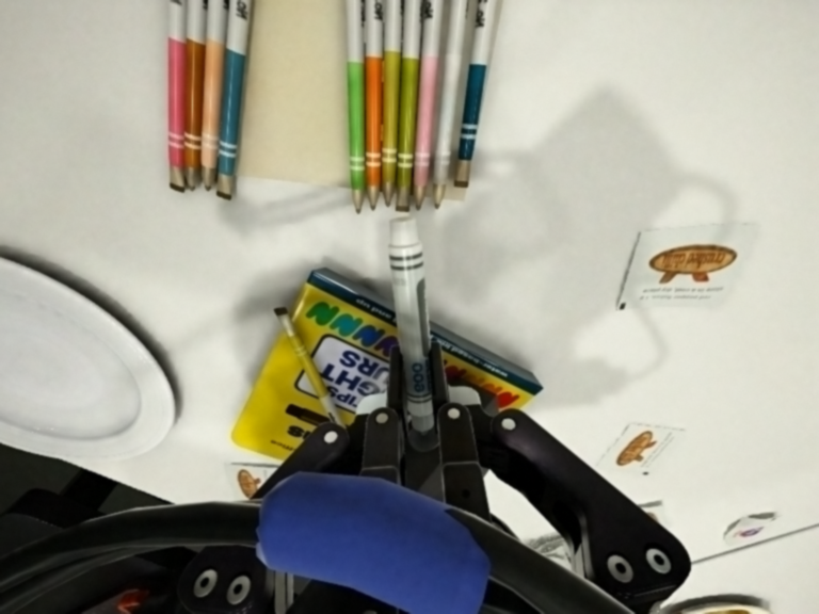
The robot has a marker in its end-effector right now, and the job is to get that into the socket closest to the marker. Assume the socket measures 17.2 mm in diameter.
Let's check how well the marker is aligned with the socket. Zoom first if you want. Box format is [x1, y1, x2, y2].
[360, 360, 490, 490]
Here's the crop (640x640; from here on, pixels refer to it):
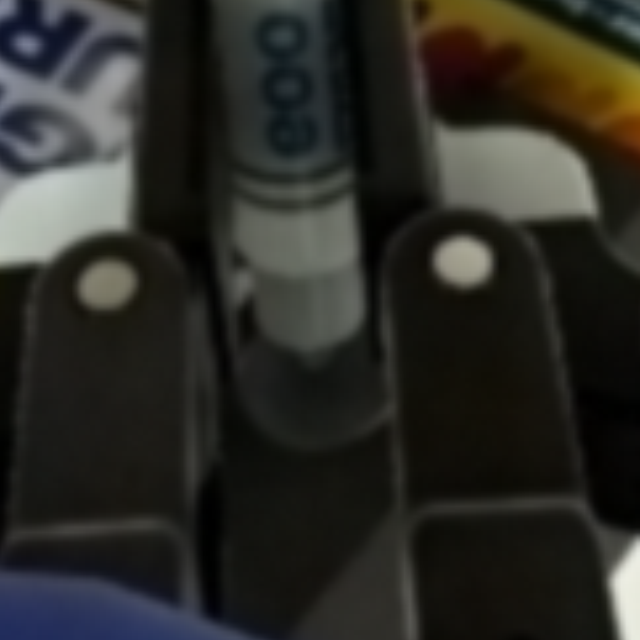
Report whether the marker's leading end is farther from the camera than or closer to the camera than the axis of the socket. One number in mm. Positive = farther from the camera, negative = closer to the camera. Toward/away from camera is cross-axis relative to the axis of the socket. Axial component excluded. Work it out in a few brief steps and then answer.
Leading end at (316, 364), socket at (320, 371)
Gap along the axis ≈ 0.7 mm
Pushed straight in, it lands at (317, 368)
Its miss has a component of 3.7 px farther from the camera
Scale that way ≈ 7.85 px/mm
Offset = 3.7 / 7.85 = 0.5 mm
Answer: 0.5
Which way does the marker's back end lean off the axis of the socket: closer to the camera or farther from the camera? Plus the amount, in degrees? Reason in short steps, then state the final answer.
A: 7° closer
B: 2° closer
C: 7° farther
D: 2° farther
If it were straight, the marker would be seen about 38° from end-on
It's seen about 45° from end-on
Its back end leans 45 - 38 = 7° farther from the camera, so its leading end points closer to the camera
Answer: C
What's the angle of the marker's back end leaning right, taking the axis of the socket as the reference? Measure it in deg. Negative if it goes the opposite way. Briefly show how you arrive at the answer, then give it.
Leading end at (316, 364)
30 mm back along its center line: (292, 138)
If it were straight, that would be at (261, 170)
The difference has a component of 38.7 px right
At about 10.16 px/mm, that's 38.7 / 10.16 = 3.8 mm
Its back end leans asin(3.8 / 30) = 7° that way, so its leading end points left
Answer: 7
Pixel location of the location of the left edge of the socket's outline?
(243, 394)
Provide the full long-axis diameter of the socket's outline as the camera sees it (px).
160 px
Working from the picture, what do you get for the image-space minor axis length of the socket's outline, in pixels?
134 px
